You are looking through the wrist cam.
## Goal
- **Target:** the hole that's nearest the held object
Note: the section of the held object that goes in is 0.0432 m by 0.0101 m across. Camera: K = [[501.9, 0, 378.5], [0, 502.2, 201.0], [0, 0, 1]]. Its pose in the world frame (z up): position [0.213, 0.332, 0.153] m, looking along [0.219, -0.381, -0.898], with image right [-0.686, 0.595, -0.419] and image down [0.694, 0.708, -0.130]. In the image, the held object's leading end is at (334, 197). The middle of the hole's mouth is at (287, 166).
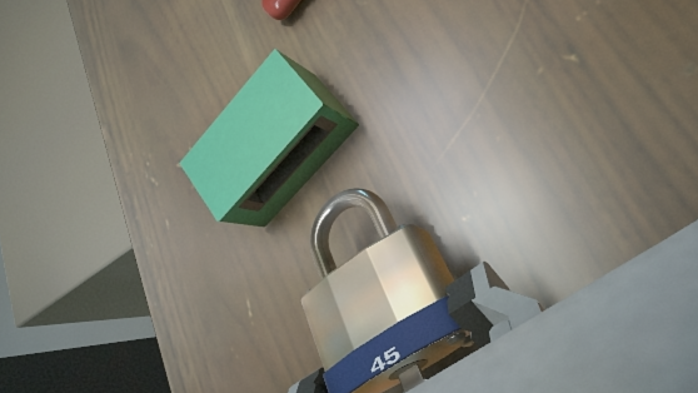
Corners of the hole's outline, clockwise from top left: (314, 124), (329, 131), (263, 203), (246, 200)
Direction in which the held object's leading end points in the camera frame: [-0.38, -0.78, 0.50]
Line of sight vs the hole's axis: 58.1°
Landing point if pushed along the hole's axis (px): (294, 147)
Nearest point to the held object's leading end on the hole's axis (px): (326, 215)
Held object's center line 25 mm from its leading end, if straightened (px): (371, 244)
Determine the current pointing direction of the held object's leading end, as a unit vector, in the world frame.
[-0.17, -0.97, -0.19]
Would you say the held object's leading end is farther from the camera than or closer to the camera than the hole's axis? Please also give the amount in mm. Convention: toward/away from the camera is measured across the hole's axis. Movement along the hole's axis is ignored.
9 mm closer
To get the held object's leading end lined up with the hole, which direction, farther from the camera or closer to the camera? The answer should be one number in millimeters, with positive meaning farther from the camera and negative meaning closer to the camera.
+9
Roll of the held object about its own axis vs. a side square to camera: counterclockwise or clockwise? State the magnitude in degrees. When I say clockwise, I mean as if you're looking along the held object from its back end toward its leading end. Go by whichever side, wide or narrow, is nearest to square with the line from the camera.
25.5° counterclockwise
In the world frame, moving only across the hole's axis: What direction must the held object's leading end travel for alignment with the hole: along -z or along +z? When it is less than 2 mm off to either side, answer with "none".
-z
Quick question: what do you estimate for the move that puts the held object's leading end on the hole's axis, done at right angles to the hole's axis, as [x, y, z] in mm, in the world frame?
[9.5, 0.0, -6.1]
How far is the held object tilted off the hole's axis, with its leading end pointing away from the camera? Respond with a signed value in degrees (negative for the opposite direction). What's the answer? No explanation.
+7.5
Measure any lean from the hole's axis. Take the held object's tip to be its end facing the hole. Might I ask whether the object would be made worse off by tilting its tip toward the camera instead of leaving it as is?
No
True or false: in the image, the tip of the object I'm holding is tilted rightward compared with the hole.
True
